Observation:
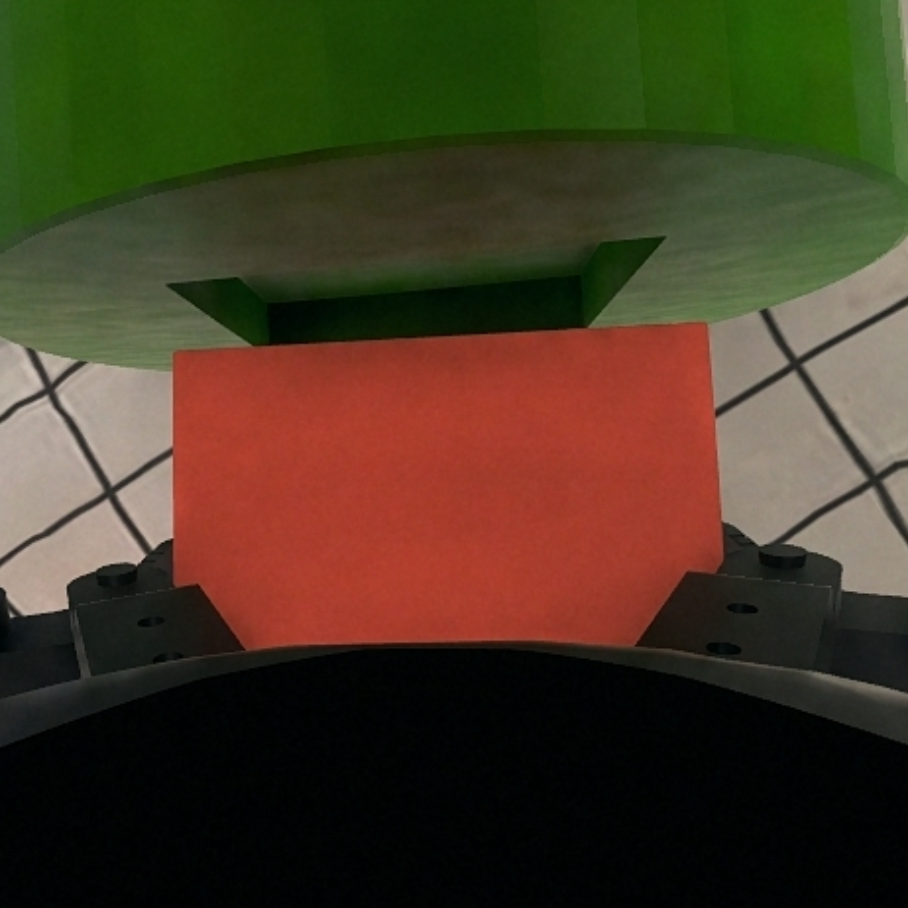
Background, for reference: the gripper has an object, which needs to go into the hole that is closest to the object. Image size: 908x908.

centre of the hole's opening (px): (417, 312)
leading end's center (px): (432, 372)
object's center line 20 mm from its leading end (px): (437, 491)
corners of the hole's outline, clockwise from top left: (163, 284), (667, 235), (585, 331), (268, 358)
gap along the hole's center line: 14 mm
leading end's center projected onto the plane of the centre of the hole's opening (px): (427, 292)
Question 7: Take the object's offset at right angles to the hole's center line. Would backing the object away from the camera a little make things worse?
No
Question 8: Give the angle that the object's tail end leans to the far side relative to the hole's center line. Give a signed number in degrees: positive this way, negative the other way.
0
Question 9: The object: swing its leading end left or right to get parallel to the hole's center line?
left
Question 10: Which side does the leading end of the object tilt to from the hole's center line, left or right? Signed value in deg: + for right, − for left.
2
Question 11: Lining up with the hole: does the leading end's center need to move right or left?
left
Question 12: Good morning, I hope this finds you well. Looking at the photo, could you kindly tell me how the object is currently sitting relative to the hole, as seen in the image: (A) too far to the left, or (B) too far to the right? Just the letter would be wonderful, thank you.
B
